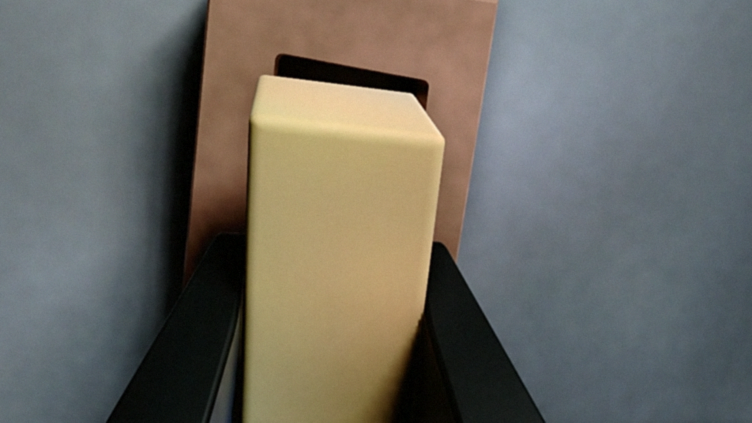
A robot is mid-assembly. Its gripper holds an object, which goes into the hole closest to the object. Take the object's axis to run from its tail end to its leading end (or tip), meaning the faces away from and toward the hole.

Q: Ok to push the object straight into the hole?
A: No. Tilt the object's tail end 12 degrees closer to the camera, pivoting on its leading end. Twist it 3 degrees clockwise, as seen from its tail end. Move the object 1.5 mm right. Then push it straight in.
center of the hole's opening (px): (333, 251)
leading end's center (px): (325, 271)
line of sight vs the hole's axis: 15 degrees
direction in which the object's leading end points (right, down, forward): [-0.10, -0.37, 0.92]
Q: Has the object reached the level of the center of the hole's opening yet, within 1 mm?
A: no
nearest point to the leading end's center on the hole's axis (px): (335, 271)
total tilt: 12 degrees
